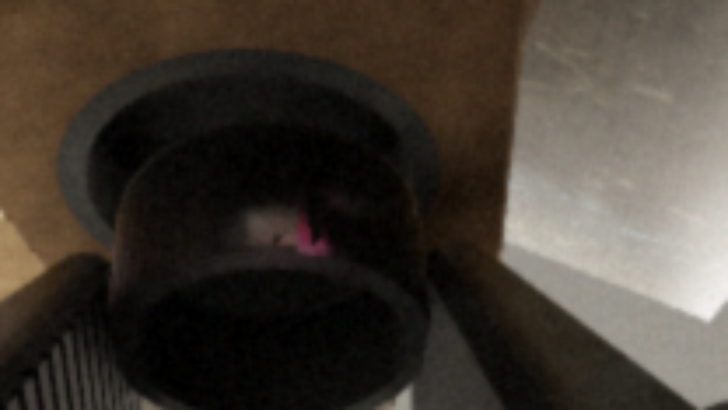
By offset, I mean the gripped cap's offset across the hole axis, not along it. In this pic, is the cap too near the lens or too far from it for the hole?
Too far

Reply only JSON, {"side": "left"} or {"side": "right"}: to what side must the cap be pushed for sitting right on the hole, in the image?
{"side": "left"}

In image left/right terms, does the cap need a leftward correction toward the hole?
Yes

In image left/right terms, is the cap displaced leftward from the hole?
No

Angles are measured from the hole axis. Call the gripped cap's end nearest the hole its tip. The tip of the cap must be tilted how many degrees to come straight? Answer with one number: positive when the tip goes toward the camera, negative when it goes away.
+6°

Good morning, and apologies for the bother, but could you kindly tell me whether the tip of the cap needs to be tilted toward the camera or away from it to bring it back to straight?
Toward
